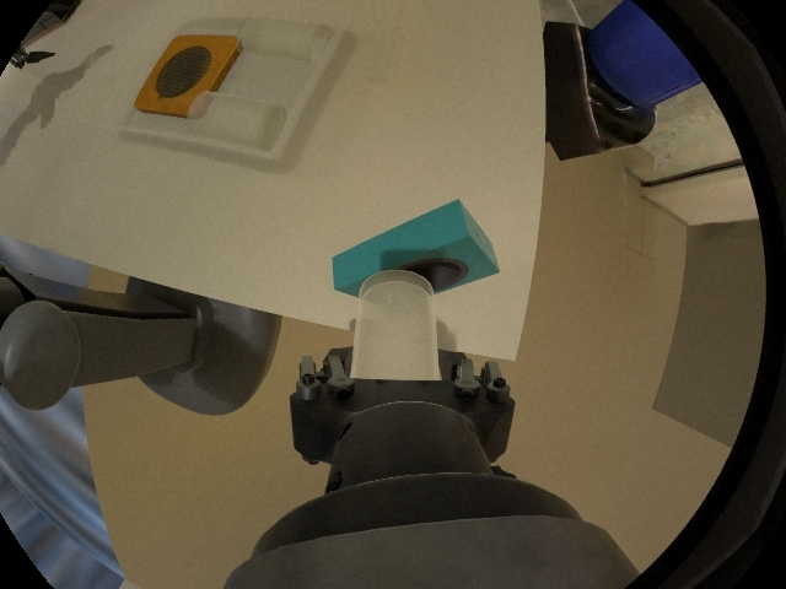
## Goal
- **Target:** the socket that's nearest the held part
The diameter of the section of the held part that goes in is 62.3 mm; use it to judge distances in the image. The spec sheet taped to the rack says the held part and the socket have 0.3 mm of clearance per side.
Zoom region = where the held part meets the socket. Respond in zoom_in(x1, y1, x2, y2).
zoom_in(270, 220, 500, 450)
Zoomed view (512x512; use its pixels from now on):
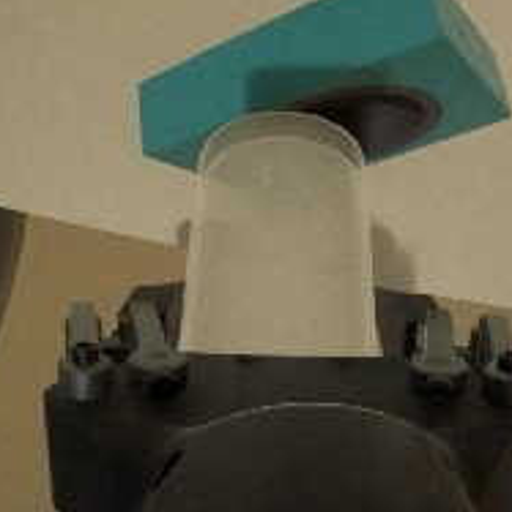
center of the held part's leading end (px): [282, 161]
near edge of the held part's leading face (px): [273, 108]
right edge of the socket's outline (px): [425, 117]
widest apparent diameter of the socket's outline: 161 px
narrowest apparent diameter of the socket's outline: 61 px
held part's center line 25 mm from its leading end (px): [280, 216]
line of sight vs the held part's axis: 52°
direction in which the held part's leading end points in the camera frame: [0.02, -0.79, 0.61]
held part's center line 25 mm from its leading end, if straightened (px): [291, 224]
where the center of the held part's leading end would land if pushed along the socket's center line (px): [278, 136]

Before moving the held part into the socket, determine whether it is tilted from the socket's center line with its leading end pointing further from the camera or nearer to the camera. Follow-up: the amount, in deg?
18° further

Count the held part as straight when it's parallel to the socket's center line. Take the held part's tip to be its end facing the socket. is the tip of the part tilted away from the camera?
yes

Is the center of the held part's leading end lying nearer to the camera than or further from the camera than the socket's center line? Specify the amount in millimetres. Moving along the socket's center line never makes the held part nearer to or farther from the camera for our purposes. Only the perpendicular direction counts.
Hard to tell from this view: somewhere between 14.0 mm nearer and 2.0 mm nearer. A closer look or another angle would help.

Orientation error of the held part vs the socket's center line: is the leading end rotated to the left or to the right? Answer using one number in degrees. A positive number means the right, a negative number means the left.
7

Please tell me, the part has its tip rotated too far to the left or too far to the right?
Too far to the right.

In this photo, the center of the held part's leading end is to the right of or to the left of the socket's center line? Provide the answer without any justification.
left

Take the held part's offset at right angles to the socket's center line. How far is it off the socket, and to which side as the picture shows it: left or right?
26.6 mm to the left
